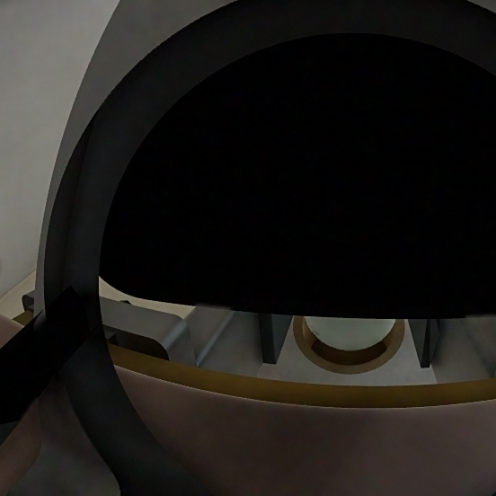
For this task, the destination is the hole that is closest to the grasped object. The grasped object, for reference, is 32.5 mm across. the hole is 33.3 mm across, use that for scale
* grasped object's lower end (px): x=350, y=308
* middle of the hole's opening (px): x=348, y=324
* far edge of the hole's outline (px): x=349, y=287
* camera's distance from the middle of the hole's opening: 12.8 cm
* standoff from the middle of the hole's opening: 5.8 mm
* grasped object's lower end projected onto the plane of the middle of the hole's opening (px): x=350, y=316

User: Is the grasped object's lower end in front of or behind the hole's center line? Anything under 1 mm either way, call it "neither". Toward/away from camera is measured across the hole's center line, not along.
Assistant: behind

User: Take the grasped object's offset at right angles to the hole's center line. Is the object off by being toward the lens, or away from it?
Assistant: Away from the lens, 3.2 mm.

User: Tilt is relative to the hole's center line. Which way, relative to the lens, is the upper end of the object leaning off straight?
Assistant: Toward the lens

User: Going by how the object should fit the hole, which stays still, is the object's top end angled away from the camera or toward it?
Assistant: The top end is angled 10.8 degrees toward the camera.

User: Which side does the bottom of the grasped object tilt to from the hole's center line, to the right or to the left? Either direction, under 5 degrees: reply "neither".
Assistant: neither
